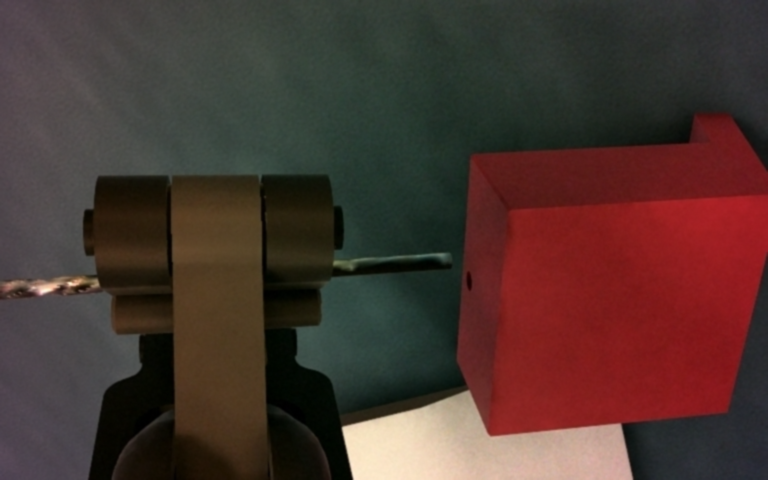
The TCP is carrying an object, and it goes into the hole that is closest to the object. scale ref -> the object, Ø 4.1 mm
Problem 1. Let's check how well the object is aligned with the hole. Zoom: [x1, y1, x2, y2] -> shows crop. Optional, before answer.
[330, 180, 510, 360]
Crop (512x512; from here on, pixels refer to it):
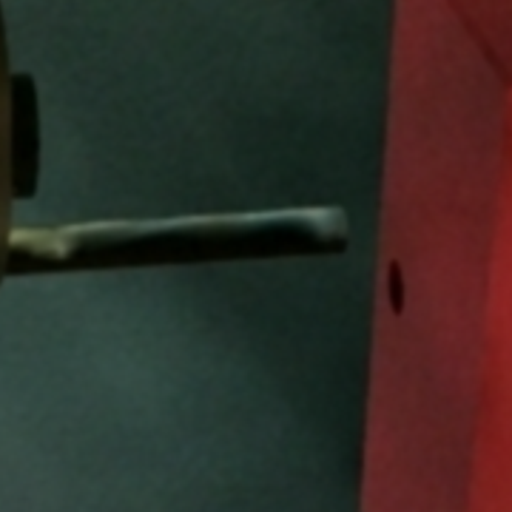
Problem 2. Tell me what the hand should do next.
Swing the object's back end 5° further from the camera, pivoting on its leading end. Move the object 5.1 mm toward the bottom of the picture and 2.5 mm nearer to the camera. Then guide it straight in.
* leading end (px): (340, 230)
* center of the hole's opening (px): (395, 287)
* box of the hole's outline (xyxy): [388, 258, 403, 316]
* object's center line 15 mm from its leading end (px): (168, 241)
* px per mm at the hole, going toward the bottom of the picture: 12.0
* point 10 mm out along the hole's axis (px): (278, 295)
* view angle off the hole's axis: 75°
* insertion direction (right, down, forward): [0.99, -0.06, 0.16]
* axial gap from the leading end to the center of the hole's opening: 3.8 mm
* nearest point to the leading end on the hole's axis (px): (351, 290)
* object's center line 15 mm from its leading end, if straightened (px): (164, 242)
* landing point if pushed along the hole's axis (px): (383, 227)
